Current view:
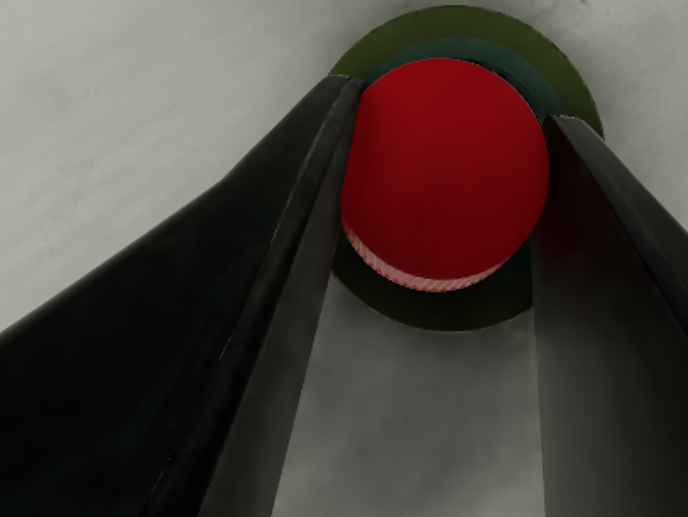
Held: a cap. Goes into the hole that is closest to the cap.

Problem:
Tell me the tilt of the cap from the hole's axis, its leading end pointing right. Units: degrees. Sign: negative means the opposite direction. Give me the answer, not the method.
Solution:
-1.6

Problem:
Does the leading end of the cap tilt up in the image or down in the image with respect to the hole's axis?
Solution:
down

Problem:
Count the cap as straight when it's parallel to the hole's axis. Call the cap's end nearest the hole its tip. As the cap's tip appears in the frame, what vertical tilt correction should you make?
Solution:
Tip tilted up

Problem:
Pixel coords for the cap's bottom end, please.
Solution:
(437, 176)

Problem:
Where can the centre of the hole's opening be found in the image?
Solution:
(457, 159)

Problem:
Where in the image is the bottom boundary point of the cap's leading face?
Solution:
(439, 291)

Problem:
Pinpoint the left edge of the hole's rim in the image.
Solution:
(356, 160)

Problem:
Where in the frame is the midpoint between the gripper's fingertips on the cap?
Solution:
(452, 91)

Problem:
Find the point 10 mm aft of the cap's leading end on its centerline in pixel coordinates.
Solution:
(443, 158)

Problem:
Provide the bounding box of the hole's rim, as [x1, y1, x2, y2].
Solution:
[356, 58, 554, 269]

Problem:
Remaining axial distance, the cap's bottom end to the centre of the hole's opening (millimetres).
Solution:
Can't tell exactly from nearly end-on: about 3 to 15 mm. A look from the side would help.

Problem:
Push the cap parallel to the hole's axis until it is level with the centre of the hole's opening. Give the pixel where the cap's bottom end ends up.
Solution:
(433, 169)

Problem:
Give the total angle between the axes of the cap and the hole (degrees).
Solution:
20.6
